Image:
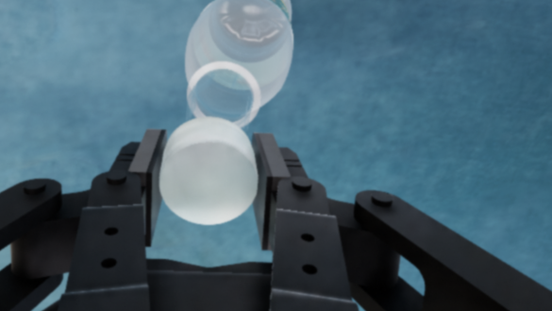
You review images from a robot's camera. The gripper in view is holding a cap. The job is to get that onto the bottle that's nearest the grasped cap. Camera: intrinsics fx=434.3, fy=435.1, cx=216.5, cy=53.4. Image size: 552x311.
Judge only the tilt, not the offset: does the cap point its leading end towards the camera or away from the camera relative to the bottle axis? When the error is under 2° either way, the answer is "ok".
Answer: ok

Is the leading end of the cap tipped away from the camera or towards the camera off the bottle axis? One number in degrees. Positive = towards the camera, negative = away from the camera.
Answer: 0

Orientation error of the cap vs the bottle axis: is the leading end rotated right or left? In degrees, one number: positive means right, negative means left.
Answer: -10

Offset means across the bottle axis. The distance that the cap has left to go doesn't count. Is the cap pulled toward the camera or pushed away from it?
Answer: pushed

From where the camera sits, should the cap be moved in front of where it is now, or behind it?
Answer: in front

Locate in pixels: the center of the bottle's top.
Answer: x=217, y=114

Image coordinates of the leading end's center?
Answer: x=208, y=155

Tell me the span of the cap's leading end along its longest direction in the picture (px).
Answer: 88

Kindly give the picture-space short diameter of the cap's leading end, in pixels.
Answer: 76

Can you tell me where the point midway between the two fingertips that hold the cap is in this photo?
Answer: x=208, y=164

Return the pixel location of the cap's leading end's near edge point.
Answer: x=222, y=117

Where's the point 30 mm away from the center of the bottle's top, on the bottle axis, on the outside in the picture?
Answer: x=203, y=152

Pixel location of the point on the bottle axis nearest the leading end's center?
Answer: x=209, y=135

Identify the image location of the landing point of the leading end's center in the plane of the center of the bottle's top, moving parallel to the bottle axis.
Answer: x=216, y=132
